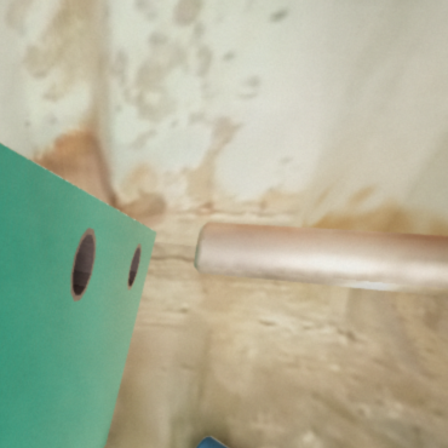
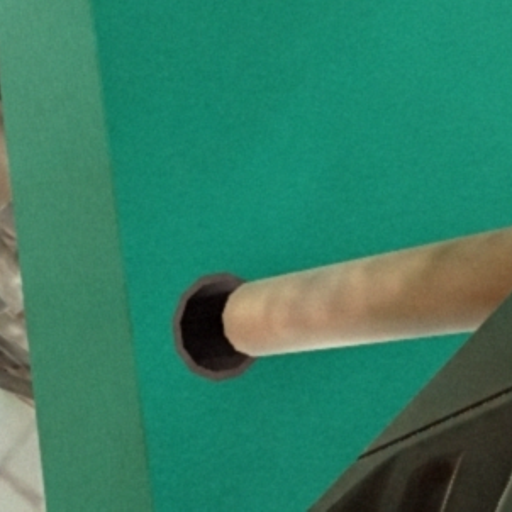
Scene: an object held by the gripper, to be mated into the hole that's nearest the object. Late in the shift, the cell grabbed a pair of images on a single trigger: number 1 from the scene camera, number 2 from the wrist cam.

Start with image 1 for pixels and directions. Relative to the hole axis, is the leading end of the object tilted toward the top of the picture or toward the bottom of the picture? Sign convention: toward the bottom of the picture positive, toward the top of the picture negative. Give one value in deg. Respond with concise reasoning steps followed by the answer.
Leading end at [197, 247]
30 mm back along its center line: [367, 260]
If it were straight, that would be at [361, 277]
The difference has a component of 18.0 px toward the top of the picture
At about 5.97 px/mm, that's 18.0 / 5.97 = 3.0 mm
Its rear end leans asin(3.0 / 30) = 6° that way, so its leading end points toward the bottom of the picture
So: 6

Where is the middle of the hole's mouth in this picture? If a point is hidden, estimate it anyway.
[83, 265]

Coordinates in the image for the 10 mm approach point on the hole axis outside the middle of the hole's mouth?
[127, 274]

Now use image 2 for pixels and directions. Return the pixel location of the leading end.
[253, 318]

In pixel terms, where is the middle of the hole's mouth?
[221, 326]

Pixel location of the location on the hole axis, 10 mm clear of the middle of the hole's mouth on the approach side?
[255, 319]

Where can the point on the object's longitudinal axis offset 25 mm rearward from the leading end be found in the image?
[341, 304]

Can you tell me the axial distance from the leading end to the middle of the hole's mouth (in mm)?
22.8

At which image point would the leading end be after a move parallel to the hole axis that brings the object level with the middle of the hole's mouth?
[172, 333]

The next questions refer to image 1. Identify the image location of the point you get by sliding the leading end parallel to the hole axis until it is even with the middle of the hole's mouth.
[91, 228]
